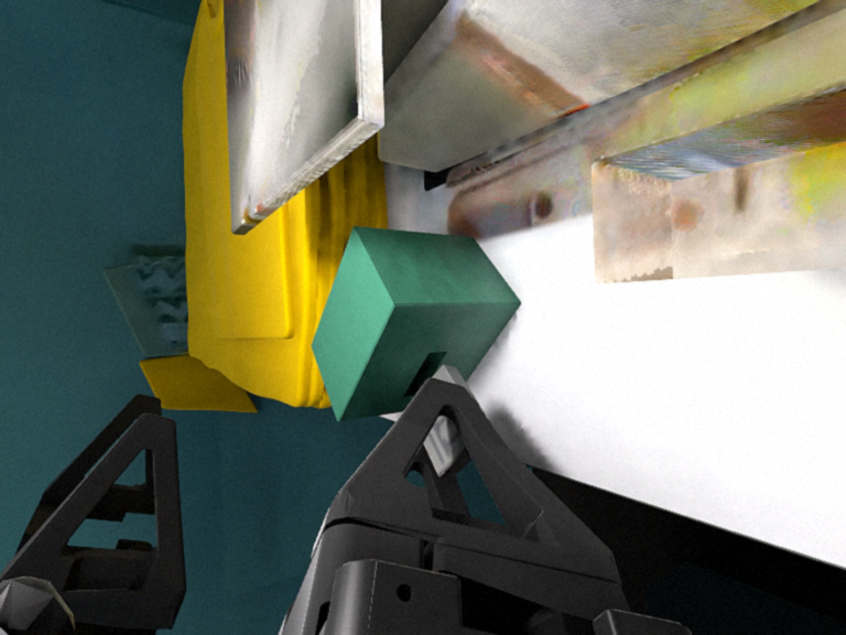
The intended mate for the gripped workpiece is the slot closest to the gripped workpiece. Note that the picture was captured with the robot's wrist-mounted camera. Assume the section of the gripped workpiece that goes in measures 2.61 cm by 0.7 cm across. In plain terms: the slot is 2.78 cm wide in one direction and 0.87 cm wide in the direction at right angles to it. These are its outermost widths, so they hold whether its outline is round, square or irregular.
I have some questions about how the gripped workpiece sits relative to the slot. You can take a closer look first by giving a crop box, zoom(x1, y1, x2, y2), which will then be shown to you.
zoom(330, 310, 520, 500)
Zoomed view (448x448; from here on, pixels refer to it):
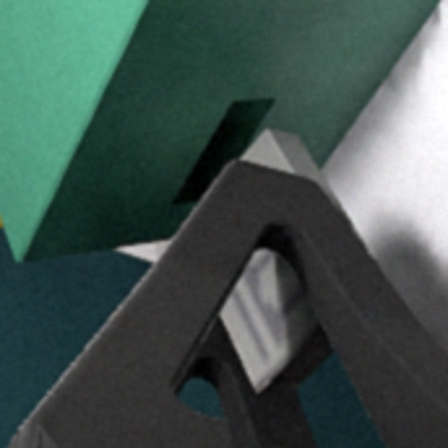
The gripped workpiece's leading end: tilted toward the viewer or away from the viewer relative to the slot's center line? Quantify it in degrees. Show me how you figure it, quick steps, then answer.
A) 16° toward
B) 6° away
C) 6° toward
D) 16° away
Leading end at (236, 181)
30 mm back along its center line: (312, 331)
If it were straight, that would be at (317, 338)
The difference has a component of 6.8 px toward the viewer
At about 2.22 px/mm, that's 6.8 / 2.22 = 3.1 mm
Its tail end leans asin(3.1 / 30) = 6° that way, so its leading end points away from the viewer
So: B
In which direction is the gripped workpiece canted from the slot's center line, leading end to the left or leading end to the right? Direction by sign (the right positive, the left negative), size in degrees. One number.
0
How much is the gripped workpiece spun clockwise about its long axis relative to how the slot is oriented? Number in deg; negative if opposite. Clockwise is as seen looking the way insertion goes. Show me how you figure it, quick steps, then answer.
Across its leading end, its midline runs from (194, 229) to (281, 129)
Matched to the slot, that would run from (210, 229) to (265, 128)
So it's rolled about 16° clockwise
So: 16
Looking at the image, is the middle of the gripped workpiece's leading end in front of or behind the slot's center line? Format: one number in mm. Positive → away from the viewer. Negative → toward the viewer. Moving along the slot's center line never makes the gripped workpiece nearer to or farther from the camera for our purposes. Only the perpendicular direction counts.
2.8
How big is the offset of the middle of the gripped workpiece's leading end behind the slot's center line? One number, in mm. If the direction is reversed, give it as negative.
2.8
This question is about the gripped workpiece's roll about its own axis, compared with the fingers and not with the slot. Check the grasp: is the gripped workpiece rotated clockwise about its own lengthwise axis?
yes
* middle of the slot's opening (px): (222, 153)
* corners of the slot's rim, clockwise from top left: (232, 101), (277, 97), (212, 200), (170, 205)
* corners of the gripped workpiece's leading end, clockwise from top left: (266, 126), (296, 133), (209, 231), (178, 227)
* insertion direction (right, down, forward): [-0.40, -0.71, 0.58]
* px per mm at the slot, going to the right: 6.0
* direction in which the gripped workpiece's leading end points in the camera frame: [-0.37, -0.66, 0.66]
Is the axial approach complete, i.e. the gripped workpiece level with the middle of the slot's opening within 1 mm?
no
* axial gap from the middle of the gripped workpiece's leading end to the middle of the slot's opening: 4.4 mm
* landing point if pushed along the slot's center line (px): (226, 160)
